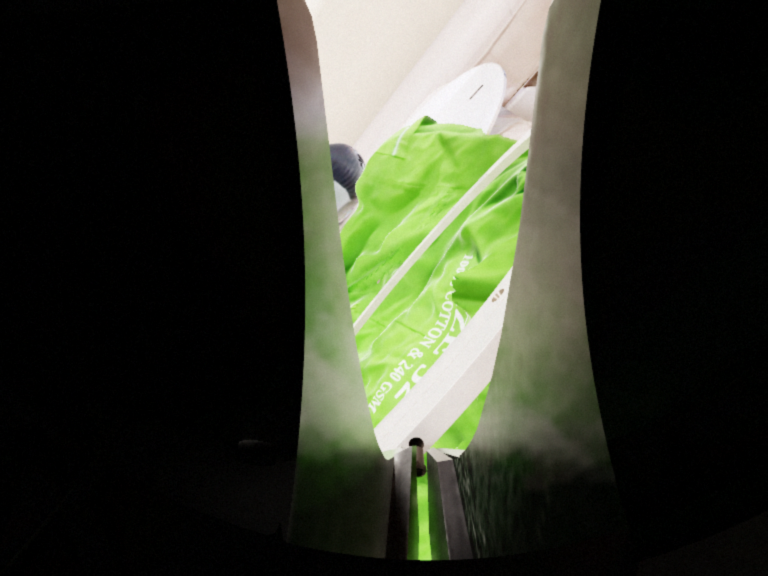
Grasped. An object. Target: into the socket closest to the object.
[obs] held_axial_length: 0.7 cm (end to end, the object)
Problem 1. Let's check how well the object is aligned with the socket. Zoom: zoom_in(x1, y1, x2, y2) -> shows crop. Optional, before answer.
zoom_in(370, 410, 470, 510)
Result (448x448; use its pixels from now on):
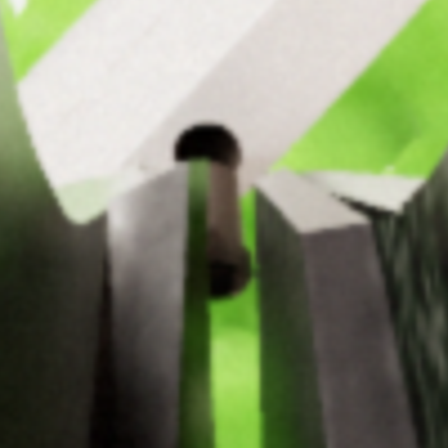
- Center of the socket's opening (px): (207, 154)
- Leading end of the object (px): (206, 182)
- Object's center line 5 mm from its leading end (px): (211, 252)
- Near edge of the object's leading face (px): (205, 162)
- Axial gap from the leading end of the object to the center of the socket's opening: 2.0 mm
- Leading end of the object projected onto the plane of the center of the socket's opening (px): (205, 165)
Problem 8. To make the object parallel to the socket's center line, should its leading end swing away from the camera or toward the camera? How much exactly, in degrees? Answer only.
22° away
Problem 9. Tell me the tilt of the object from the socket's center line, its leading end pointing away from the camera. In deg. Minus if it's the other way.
-22
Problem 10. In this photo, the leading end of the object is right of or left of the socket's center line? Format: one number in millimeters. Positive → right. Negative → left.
-0.2
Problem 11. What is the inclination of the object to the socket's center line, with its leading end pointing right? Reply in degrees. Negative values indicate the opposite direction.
-1
